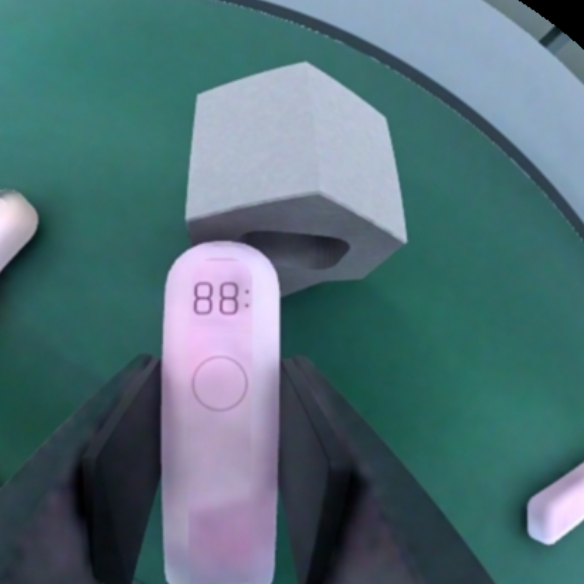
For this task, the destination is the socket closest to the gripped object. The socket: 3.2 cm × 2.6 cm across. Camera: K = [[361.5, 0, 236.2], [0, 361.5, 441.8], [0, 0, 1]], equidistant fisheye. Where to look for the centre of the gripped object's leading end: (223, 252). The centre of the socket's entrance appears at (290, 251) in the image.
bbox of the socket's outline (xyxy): [235, 230, 349, 269]
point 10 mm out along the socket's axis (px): (291, 282)
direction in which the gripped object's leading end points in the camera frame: [0.01, -1.00, -0.07]
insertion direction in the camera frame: [0.02, -0.99, -0.11]
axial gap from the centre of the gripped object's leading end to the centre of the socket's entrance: 0.21 cm
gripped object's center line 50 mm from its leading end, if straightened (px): (219, 426)
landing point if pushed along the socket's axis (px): (223, 245)
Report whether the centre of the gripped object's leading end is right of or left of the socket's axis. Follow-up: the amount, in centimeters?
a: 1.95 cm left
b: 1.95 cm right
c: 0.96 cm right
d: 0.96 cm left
a
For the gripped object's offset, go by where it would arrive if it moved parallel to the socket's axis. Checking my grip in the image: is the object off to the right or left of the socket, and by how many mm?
Left, 19.5 mm
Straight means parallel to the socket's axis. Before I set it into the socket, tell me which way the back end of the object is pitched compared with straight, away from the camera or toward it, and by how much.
Toward the camera by 2.0°
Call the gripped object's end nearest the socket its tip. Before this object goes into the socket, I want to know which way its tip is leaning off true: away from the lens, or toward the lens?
Away from the lens
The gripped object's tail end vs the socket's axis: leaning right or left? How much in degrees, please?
right, 0.5 degrees
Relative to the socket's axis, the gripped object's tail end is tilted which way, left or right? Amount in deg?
right, 0.5 degrees
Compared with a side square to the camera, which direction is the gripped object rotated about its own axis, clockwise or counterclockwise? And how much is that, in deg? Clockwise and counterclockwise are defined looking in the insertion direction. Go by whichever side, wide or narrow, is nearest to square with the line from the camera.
counterclockwise, 1.4 degrees
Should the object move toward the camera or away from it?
away
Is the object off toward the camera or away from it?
toward
